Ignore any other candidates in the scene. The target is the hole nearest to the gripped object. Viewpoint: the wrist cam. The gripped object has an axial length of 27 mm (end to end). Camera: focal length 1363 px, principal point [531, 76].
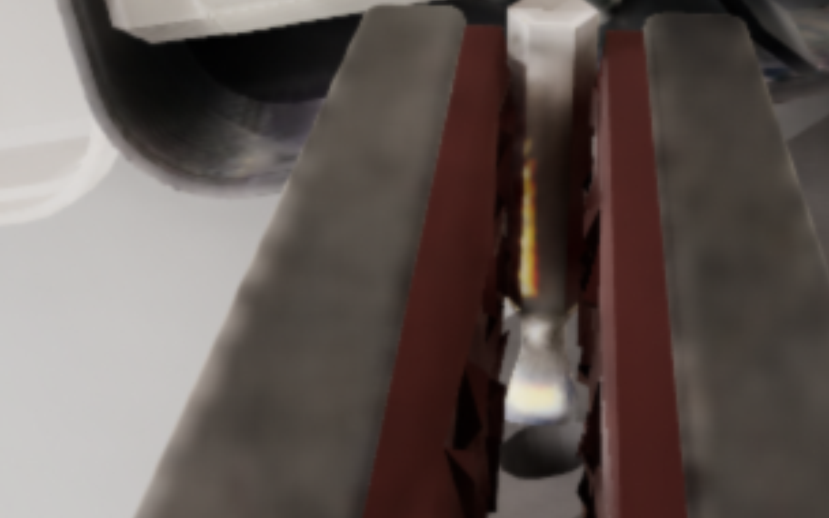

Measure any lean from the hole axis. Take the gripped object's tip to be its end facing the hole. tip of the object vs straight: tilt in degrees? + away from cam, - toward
+14°
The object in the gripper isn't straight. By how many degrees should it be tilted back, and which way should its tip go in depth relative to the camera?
14°, tip toward the camera
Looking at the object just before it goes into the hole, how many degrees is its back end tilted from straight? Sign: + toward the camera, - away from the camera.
+14°
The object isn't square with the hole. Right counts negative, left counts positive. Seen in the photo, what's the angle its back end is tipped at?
-10°
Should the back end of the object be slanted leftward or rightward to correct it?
It should be slanted leftward.
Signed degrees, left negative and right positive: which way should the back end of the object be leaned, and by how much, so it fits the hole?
-10°
